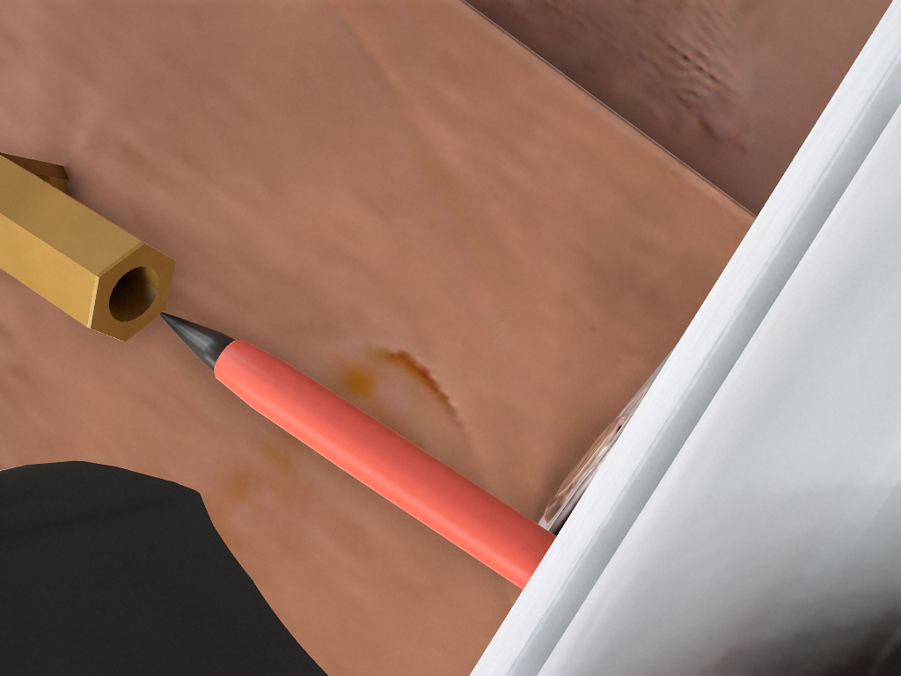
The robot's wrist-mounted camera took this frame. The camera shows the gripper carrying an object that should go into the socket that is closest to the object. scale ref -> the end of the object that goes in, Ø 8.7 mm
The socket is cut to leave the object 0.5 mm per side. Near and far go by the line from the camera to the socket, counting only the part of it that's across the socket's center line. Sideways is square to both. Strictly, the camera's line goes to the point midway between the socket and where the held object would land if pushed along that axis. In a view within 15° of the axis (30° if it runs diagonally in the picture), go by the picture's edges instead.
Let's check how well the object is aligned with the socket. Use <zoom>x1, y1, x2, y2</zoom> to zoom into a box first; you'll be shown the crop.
<zoom>70, 220, 310, 460</zoom>
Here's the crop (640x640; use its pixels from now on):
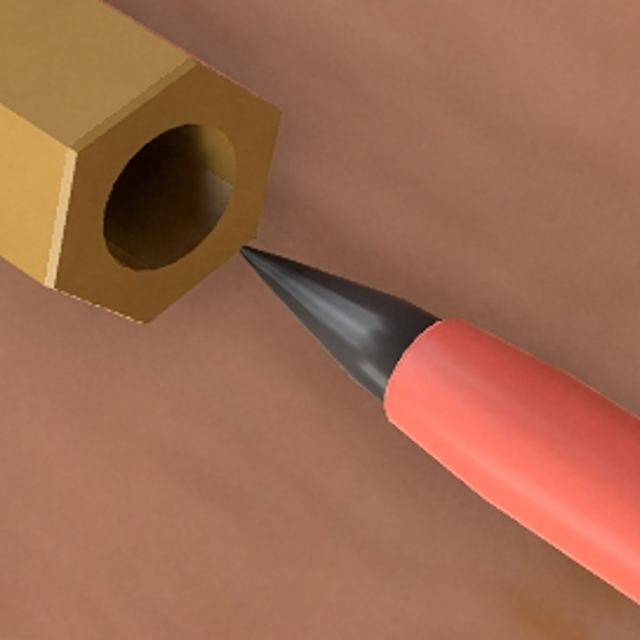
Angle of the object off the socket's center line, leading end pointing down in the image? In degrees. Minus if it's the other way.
0
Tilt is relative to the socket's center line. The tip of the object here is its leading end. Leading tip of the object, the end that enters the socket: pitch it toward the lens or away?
Away
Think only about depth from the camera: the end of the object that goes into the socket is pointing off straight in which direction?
Toward the camera
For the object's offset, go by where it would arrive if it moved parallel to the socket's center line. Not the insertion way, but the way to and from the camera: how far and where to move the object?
4.7 mm closer to the camera
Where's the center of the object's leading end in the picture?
(242, 249)
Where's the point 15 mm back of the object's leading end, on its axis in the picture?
(439, 378)
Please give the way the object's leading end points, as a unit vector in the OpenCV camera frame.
[-0.84, -0.52, 0.19]
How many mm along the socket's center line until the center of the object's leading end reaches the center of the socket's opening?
2.7 mm
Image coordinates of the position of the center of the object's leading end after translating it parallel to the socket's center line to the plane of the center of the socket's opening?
(211, 229)
